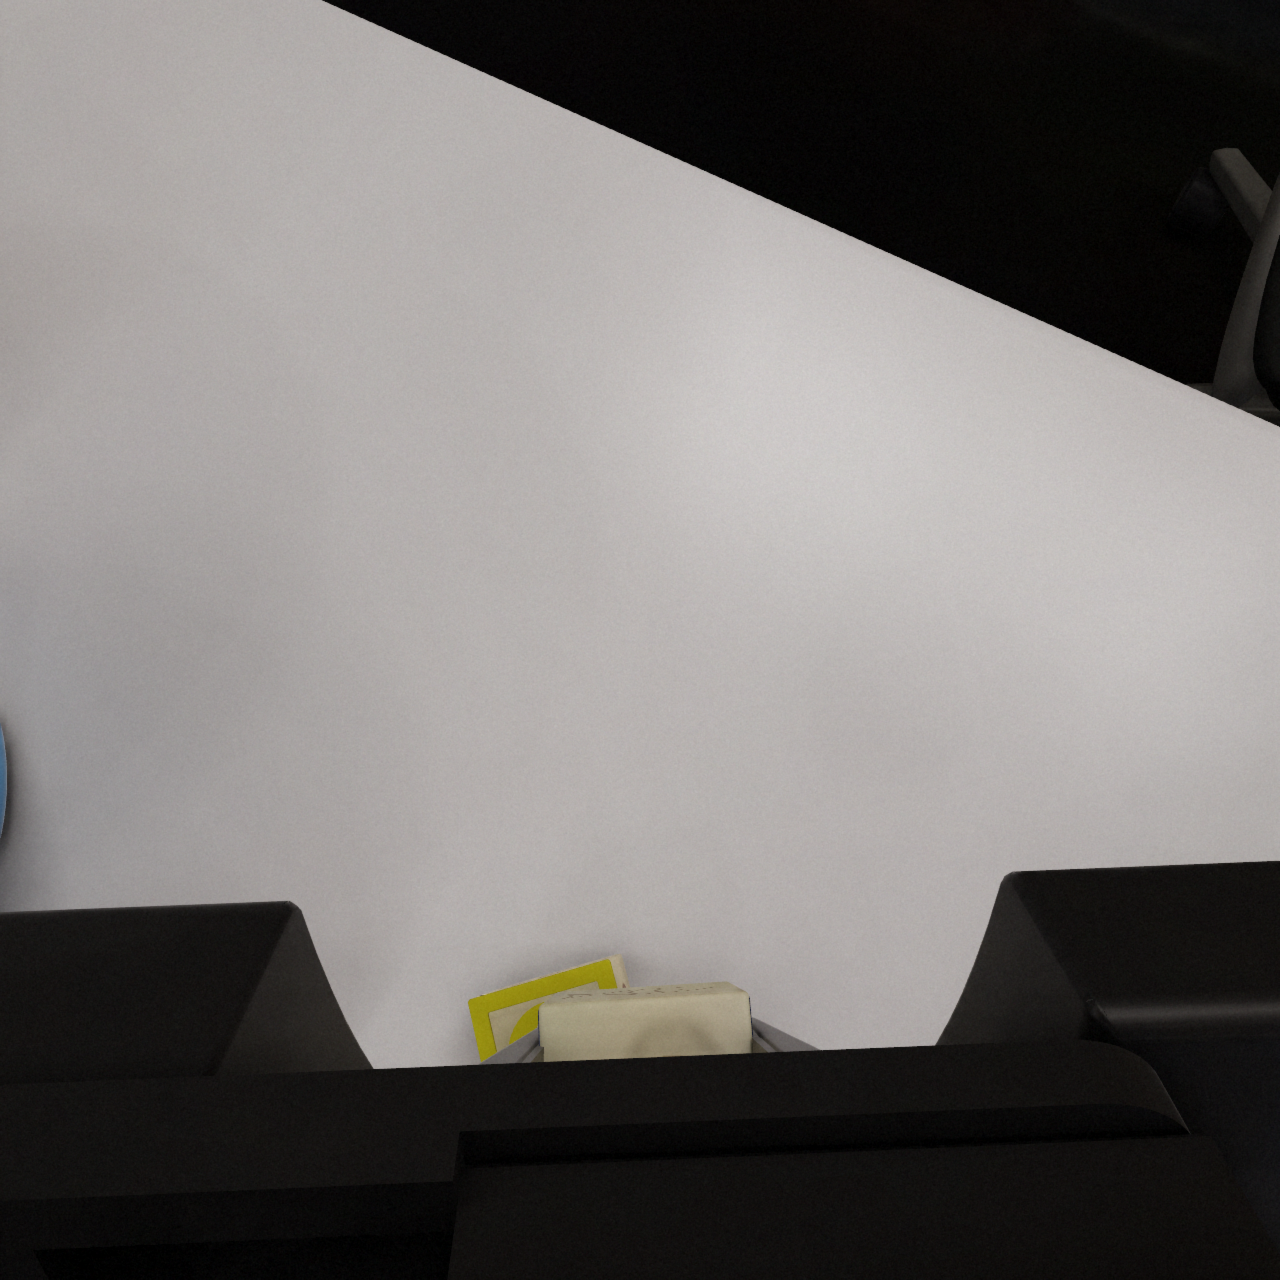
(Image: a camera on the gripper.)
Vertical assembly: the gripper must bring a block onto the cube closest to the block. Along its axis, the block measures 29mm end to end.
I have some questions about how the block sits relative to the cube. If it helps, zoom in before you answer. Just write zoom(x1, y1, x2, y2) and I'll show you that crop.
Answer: zoom(340, 680, 940, 1280)
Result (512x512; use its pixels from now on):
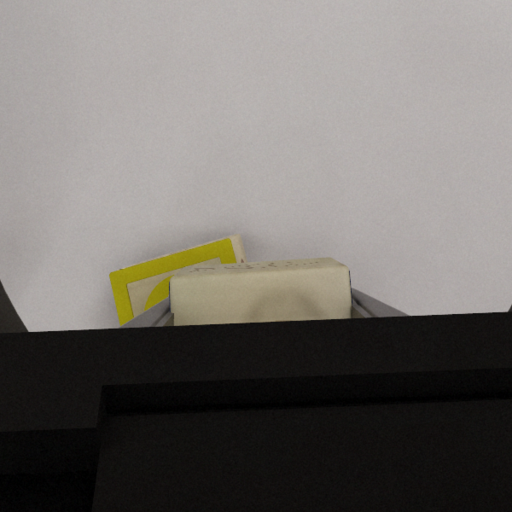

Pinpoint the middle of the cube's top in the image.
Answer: [184, 320]

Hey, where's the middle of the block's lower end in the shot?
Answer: [262, 343]

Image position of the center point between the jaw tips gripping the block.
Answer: [255, 312]

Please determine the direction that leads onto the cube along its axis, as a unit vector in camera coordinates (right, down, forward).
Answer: [0.06, 0.26, 0.96]

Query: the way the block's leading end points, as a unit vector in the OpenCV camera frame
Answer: [0.00, 0.28, 0.96]

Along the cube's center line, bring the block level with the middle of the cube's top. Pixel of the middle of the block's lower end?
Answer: [271, 318]

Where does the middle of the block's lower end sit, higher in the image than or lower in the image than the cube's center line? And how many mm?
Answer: Higher, 0.6 mm

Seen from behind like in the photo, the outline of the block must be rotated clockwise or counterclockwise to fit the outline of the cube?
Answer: counterclockwise

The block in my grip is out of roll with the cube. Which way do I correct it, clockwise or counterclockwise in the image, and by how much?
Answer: Counterclockwise, by 12°.
